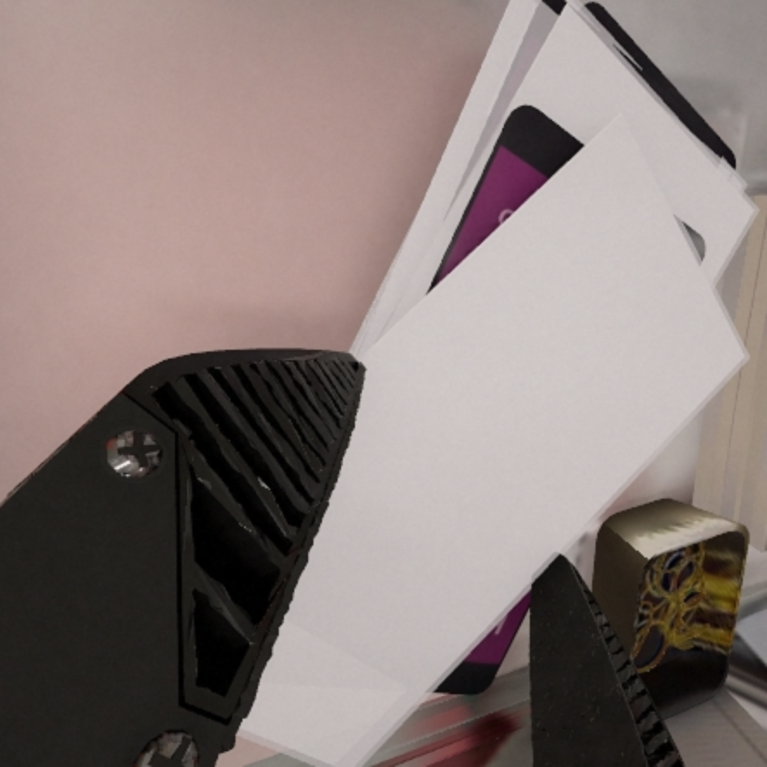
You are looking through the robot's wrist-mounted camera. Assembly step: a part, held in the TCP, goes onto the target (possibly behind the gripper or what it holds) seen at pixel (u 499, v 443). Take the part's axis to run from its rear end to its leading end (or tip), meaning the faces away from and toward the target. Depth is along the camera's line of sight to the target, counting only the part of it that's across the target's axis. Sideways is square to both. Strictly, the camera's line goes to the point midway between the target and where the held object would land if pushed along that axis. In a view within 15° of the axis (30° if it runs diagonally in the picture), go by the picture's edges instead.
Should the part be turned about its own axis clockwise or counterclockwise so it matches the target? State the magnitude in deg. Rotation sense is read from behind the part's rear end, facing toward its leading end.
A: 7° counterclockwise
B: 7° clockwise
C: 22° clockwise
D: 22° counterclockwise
D
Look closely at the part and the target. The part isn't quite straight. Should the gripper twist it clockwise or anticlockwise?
anticlockwise
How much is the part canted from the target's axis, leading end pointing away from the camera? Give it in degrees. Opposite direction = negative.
-1
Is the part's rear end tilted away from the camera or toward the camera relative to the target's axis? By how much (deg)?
away, 1°
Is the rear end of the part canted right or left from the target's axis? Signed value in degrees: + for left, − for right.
1
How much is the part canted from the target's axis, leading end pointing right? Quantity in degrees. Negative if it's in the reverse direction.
1
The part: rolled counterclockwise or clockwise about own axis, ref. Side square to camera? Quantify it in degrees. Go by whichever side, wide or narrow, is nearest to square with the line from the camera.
counterclockwise, 8°
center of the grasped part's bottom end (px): [472, 471]
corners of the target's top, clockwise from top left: [518, 91], [712, 242], [486, 697], [246, 683]
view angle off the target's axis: 35°
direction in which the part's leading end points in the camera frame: [-0.34, -0.24, 0.91]
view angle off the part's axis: 36°
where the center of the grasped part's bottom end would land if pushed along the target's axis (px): [468, 466]
